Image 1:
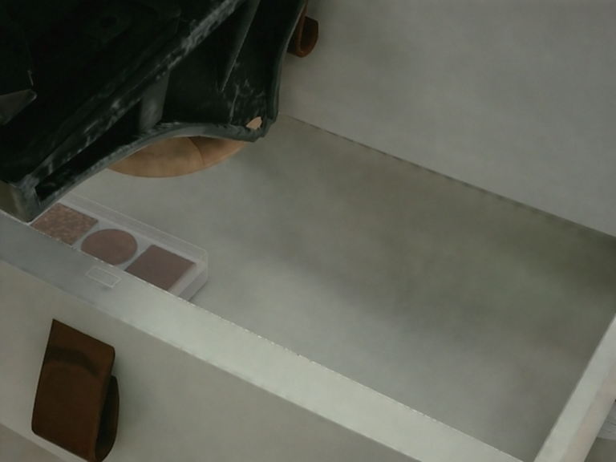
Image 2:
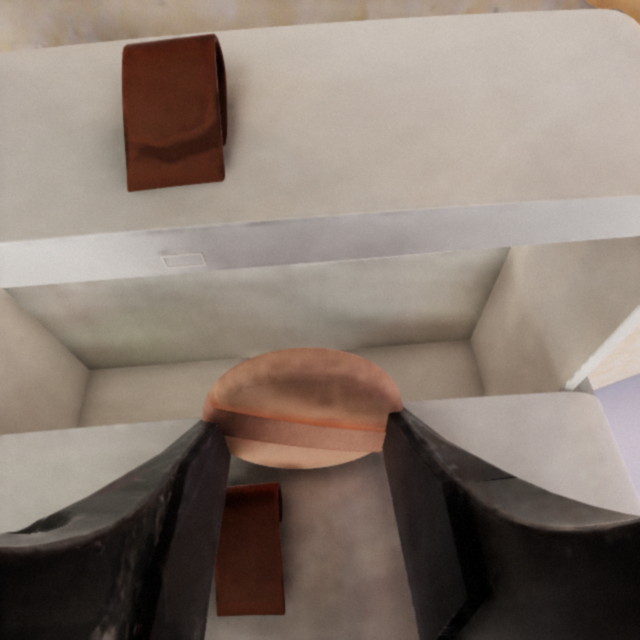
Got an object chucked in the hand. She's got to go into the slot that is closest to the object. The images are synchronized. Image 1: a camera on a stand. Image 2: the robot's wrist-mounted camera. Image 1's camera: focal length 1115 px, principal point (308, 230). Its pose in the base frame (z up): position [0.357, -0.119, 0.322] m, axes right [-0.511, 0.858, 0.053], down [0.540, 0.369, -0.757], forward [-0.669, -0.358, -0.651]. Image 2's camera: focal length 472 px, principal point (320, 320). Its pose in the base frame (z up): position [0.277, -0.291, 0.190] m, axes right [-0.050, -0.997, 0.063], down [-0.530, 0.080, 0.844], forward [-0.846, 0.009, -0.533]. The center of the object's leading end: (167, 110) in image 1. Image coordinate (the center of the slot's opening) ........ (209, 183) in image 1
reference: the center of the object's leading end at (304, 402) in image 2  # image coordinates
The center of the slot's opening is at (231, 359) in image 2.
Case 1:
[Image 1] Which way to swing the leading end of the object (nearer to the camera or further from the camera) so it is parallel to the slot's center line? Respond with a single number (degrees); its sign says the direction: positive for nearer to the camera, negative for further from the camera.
8
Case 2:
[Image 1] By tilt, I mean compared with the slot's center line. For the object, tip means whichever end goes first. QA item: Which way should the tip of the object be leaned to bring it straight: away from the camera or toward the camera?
The tip should be leaned 8° toward the camera.
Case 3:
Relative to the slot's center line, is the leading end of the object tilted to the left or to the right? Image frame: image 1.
Right
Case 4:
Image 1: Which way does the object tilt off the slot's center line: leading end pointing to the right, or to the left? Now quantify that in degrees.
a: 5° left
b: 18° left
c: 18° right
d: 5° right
d
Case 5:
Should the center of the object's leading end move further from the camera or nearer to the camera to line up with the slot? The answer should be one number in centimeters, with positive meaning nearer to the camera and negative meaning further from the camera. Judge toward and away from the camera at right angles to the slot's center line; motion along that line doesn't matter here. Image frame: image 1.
2.0
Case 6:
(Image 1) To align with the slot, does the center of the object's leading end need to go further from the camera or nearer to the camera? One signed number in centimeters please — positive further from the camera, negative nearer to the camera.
-2.0
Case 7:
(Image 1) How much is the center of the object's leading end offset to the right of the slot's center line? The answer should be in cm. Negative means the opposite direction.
-1.1
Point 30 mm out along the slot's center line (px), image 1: (209, 95)
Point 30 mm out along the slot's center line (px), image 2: (226, 460)
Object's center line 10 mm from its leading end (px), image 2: (305, 432)
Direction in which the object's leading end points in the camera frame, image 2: [-0.05, -0.75, 0.66]
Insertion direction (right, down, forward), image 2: [-0.06, -0.84, 0.53]
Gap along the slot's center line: 1.2 cm
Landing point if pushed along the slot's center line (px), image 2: (303, 367)
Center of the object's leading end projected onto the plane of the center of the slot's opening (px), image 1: (169, 143)
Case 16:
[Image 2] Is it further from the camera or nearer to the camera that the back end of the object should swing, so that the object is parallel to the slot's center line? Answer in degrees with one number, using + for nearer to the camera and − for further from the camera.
-9
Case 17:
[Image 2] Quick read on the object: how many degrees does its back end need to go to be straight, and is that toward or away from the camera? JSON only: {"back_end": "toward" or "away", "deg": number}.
{"back_end": "away", "deg": 9}
